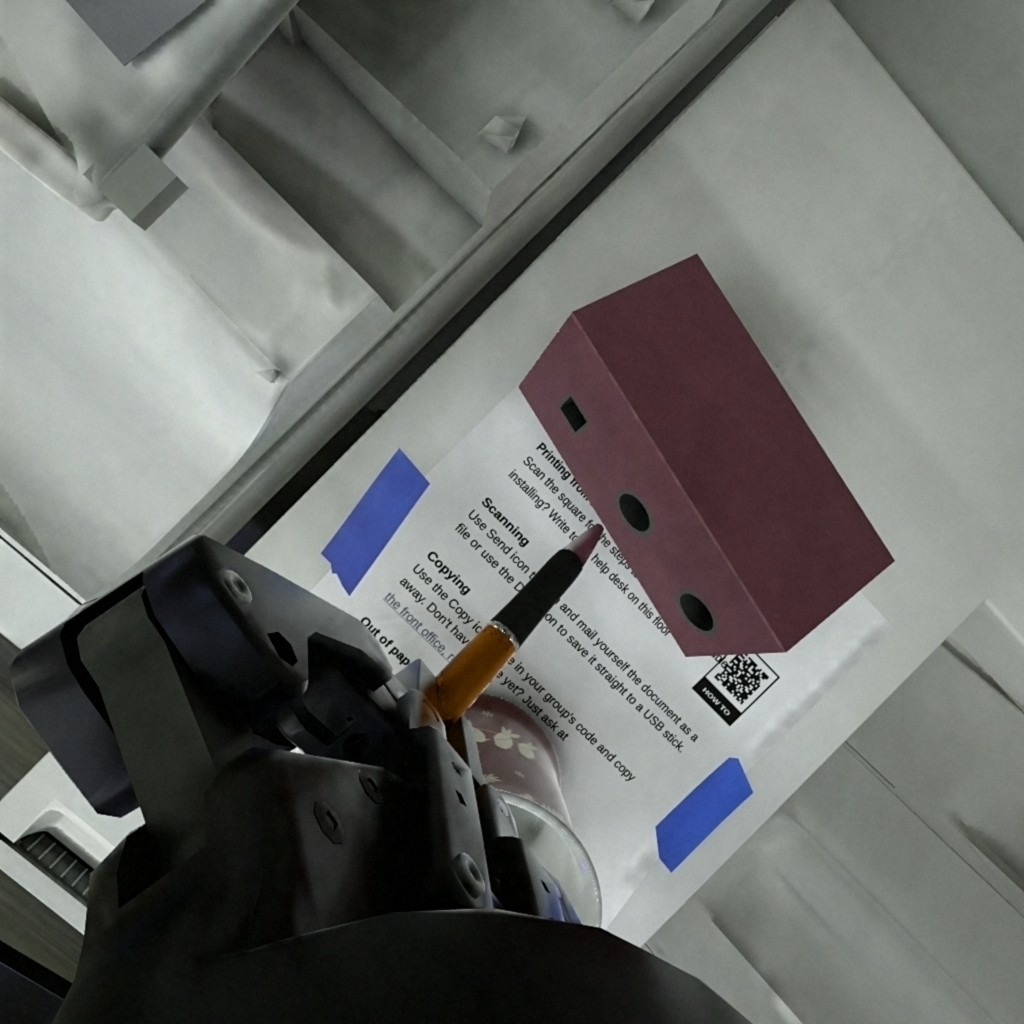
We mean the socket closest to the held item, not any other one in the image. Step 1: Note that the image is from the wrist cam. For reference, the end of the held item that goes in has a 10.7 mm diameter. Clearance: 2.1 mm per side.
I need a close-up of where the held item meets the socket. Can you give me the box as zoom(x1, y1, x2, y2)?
zoom(440, 430, 670, 660)
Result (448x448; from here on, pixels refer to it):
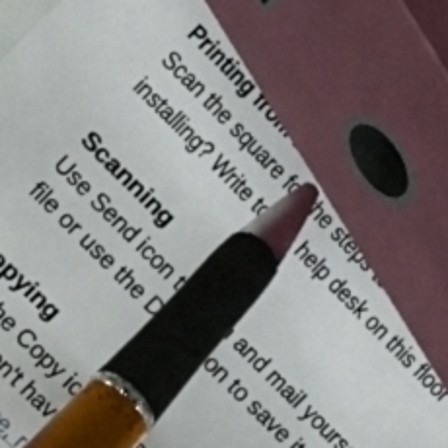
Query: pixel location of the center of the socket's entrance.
(378, 160)
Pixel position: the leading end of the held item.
(311, 189)
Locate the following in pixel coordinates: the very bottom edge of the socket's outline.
(401, 196)
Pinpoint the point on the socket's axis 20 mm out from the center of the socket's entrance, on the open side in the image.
(293, 215)
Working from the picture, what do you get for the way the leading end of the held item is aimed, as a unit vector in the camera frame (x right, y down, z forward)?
[0.60, -0.57, 0.57]
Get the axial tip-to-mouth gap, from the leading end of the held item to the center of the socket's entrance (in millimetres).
14.5 mm
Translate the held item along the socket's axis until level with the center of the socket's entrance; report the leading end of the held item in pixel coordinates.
(372, 150)
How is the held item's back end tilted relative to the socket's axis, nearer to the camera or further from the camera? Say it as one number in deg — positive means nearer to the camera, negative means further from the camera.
+13
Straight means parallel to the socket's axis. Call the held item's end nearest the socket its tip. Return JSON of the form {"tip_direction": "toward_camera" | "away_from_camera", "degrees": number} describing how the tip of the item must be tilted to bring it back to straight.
{"tip_direction": "toward_camera", "degrees": 13}
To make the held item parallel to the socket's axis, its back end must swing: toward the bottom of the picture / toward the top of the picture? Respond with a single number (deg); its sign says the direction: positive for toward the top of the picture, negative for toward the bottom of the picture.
+12
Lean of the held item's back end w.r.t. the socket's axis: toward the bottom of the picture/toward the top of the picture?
Down
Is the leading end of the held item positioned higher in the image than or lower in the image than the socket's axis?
Higher
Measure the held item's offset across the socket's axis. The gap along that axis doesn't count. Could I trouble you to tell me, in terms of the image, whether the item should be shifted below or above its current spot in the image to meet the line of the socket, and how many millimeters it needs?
Below, 2.0 mm
